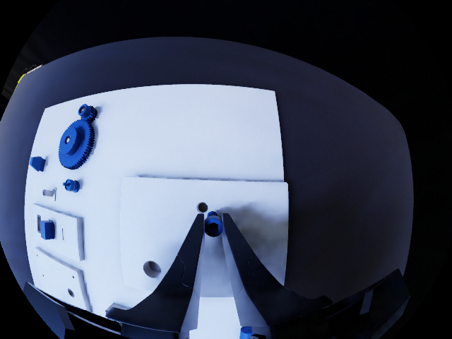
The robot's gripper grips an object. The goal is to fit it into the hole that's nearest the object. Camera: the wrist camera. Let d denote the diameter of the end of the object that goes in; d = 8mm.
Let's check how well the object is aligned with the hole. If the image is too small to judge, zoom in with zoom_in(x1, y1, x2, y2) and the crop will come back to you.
zoom_in(170, 170, 270, 270)
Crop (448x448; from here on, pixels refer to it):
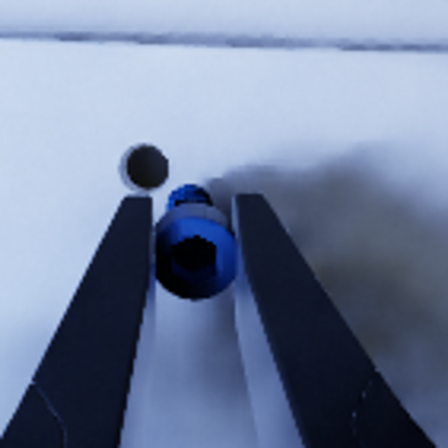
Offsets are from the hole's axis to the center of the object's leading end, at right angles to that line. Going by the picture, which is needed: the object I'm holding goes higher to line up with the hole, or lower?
higher
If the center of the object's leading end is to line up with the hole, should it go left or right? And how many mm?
Left, 8.1 mm
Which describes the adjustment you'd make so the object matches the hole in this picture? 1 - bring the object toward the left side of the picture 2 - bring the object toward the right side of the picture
1
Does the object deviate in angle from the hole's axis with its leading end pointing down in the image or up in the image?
Up
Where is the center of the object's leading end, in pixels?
(189, 205)
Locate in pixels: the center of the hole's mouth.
(144, 168)
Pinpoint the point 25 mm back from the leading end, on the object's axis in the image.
(194, 252)
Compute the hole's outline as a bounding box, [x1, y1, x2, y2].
[119, 143, 169, 193]
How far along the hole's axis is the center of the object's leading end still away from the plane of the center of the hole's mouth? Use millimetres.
Unclear when looking along the axis: roughly 0 to 8 mm. A side view would help.
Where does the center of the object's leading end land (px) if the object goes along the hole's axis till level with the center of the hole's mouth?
(189, 204)
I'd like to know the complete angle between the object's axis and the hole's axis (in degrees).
12°
